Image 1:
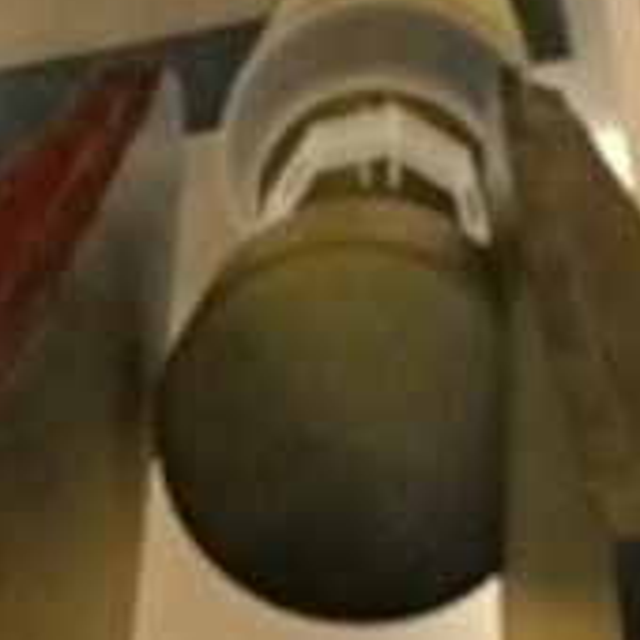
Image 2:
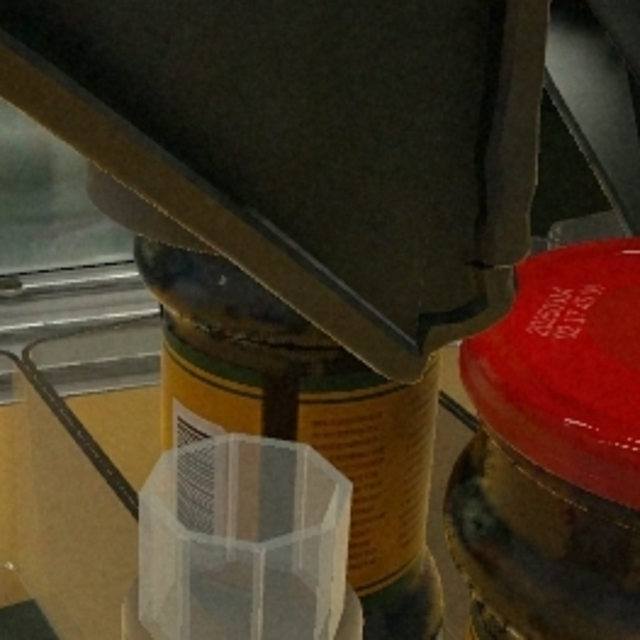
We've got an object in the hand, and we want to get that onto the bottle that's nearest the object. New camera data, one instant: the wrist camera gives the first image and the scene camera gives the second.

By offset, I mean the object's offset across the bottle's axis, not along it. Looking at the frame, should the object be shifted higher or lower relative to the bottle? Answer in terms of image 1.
Higher
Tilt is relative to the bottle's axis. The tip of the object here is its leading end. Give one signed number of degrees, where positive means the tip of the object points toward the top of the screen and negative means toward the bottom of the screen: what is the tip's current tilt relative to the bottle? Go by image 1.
-4.3
